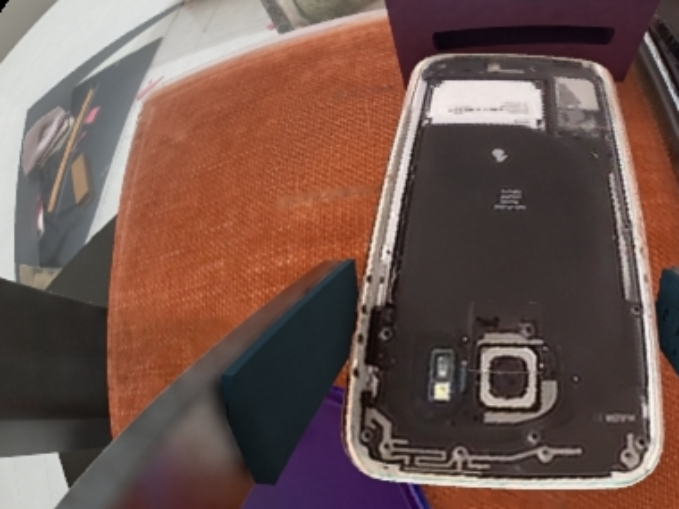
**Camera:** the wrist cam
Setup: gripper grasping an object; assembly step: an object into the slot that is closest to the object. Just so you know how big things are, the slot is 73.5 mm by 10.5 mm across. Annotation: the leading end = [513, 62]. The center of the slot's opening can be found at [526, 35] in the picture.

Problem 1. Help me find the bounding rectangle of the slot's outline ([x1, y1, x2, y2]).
[431, 27, 616, 51]

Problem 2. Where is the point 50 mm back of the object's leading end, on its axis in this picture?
[511, 152]

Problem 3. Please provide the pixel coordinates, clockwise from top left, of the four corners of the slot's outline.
[431, 32], [616, 27], [610, 45], [434, 51]

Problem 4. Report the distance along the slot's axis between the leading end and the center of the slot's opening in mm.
16.0 mm

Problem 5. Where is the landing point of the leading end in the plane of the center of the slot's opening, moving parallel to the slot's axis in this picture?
[507, 36]

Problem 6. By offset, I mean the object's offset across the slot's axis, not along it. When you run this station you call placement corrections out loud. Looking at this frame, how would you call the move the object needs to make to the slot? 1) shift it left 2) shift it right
2

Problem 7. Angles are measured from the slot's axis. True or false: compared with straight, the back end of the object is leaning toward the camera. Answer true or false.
true

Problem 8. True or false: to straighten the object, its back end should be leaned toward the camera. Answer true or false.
false
